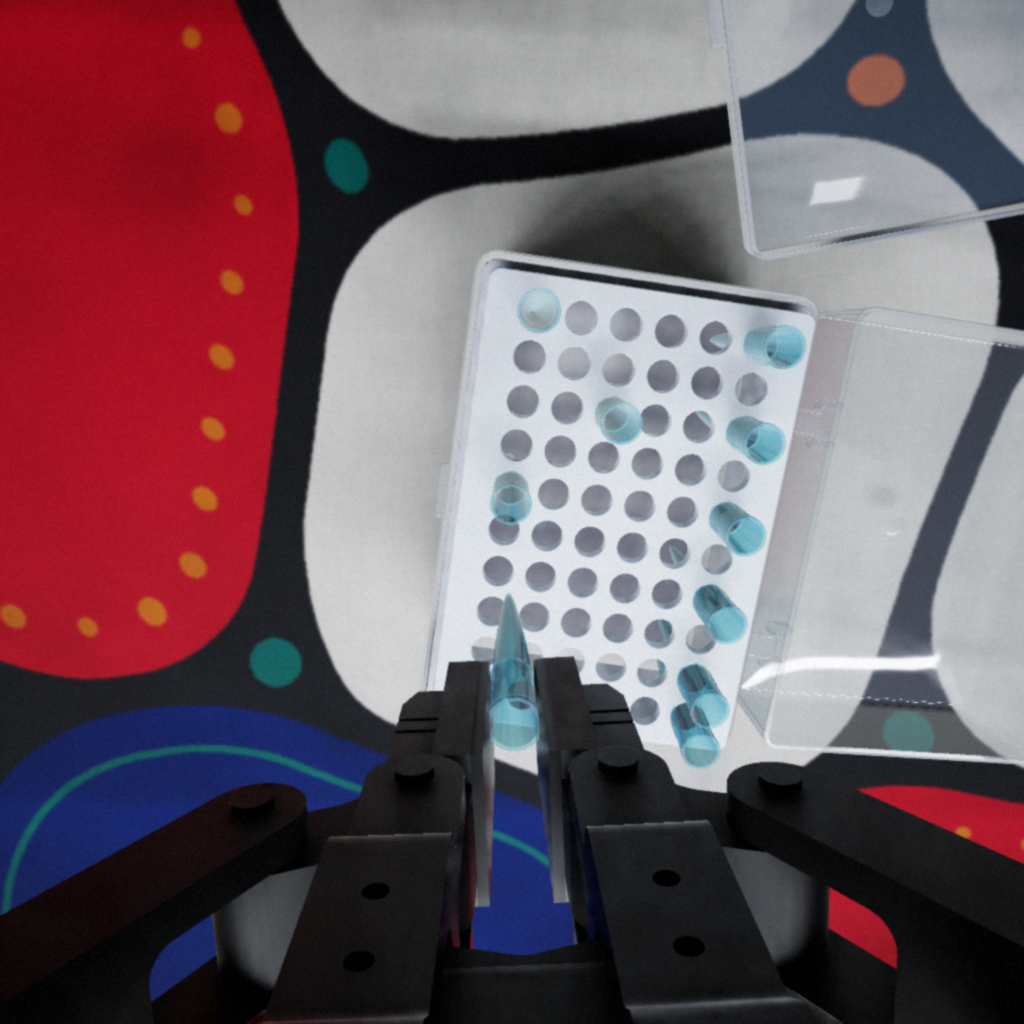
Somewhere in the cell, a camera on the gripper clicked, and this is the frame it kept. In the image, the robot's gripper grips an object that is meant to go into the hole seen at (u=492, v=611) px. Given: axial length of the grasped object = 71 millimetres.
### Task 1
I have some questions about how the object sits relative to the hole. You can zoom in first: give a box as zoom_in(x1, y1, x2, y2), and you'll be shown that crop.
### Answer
zoom_in(410, 460, 590, 640)
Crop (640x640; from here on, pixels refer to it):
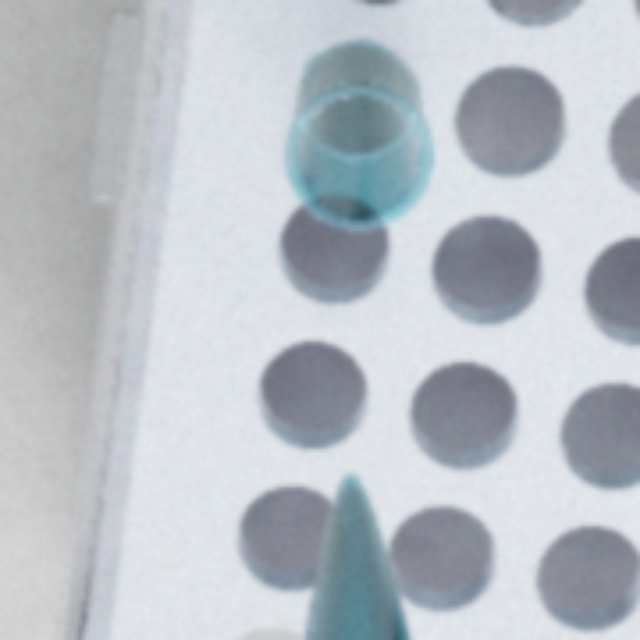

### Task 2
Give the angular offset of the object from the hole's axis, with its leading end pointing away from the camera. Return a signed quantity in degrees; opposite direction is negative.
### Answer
1.6

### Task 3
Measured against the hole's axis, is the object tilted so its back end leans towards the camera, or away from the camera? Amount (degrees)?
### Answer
1.6 deg towards

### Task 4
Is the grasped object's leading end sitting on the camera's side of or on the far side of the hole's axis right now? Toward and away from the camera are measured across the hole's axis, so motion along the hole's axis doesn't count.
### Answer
camera's side

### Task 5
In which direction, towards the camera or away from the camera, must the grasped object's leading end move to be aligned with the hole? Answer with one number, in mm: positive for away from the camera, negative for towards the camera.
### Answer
7.9

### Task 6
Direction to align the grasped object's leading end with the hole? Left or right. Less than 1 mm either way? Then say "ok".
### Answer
left

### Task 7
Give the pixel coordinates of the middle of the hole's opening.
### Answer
(292, 538)

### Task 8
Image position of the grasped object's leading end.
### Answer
(350, 484)

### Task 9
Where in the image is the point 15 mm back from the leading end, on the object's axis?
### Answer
(353, 554)

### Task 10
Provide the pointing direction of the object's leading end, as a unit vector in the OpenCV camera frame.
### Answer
[-0.02, -0.19, 0.98]

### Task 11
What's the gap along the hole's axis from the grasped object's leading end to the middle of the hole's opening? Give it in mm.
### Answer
12.2 mm

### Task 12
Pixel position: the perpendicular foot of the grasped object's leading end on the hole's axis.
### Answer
(290, 598)

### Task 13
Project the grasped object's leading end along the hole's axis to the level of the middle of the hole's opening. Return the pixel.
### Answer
(349, 429)
